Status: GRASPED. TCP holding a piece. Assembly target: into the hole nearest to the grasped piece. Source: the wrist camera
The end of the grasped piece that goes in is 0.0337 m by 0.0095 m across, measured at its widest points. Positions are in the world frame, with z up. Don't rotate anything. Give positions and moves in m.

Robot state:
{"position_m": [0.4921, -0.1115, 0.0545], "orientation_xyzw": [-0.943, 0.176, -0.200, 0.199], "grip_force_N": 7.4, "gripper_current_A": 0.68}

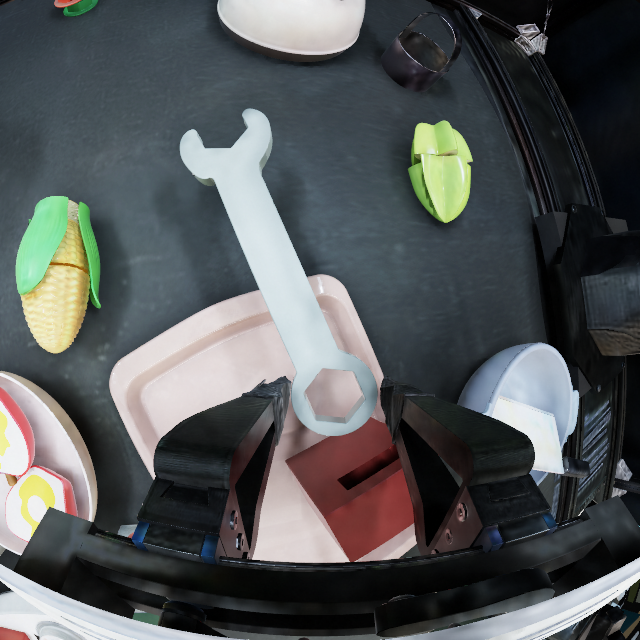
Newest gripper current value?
0.68 A
